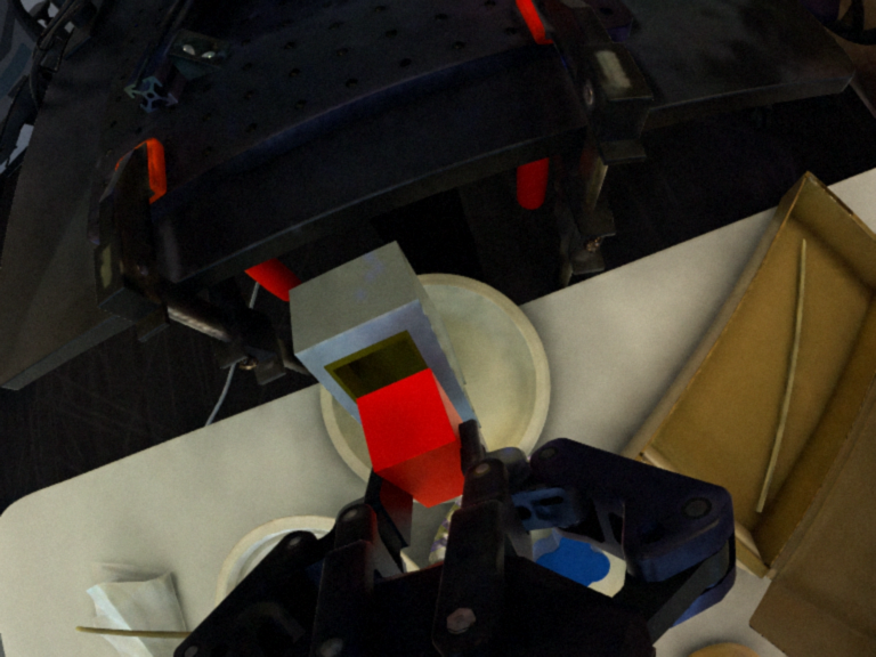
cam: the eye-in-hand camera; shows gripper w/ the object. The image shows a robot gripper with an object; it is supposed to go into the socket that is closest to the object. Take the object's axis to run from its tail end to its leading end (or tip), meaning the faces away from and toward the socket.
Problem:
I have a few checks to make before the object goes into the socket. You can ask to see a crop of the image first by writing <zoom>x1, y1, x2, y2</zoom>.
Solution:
<zoom>280, 250, 530, 500</zoom>
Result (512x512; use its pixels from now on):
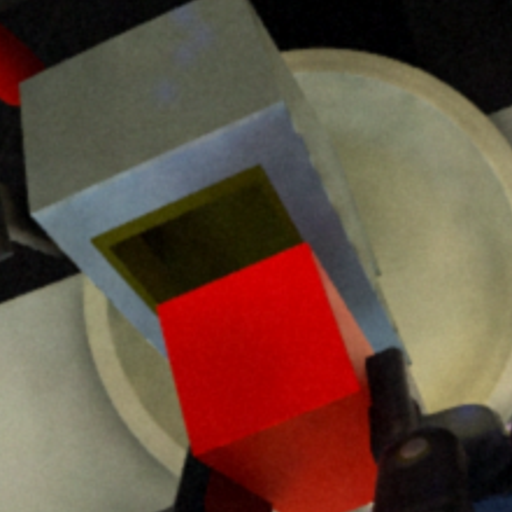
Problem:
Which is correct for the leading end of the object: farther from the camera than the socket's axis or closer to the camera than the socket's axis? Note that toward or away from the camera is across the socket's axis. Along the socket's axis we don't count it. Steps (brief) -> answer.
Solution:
Leading end at [283, 339], socket at [239, 294]
Gap along the axis ≈ 14.9 mm
Pushed straight in, it lands at [264, 281]
Its miss has a component of 6.2 px closer to the camera
Scale that way ≈ 2.75 px/mm
Offset = 6.2 / 2.75 = 2.3 mm
Answer: Closer
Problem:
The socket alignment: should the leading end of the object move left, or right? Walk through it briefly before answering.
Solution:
Leading end at [283, 339], socket at [239, 294]
Gap along the axis ≈ 14.9 mm
Pushed straight in, it lands at [264, 281]
Its miss has a component of 27.6 px right
Scale that way ≈ 4.79 px/mm
Offset = 27.6 / 4.79 = 5.8 mm
Answer: Left
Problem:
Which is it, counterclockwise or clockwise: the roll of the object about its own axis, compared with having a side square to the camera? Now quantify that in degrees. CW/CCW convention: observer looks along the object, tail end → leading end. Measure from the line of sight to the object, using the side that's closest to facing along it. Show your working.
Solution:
Across its leading end, its midline runs from [217, 366] to [350, 311]
Square to the camera, that would run from [213, 361] to [352, 317]
So it's rolled about 10° counterclockwise
Answer: 10° counterclockwise
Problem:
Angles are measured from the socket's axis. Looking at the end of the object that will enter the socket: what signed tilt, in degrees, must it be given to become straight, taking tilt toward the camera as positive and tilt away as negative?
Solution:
-4°
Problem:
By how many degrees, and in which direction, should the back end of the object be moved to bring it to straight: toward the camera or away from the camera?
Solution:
4°, toward the camera
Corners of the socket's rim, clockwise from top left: [107, 246], [257, 181], [345, 331], [226, 381]
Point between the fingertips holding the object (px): [313, 422]
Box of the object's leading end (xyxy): [154, 239, 382, 413]
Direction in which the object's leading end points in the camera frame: [-0.30, -0.74, 0.61]
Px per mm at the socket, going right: 4.8
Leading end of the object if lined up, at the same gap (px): [257, 353]
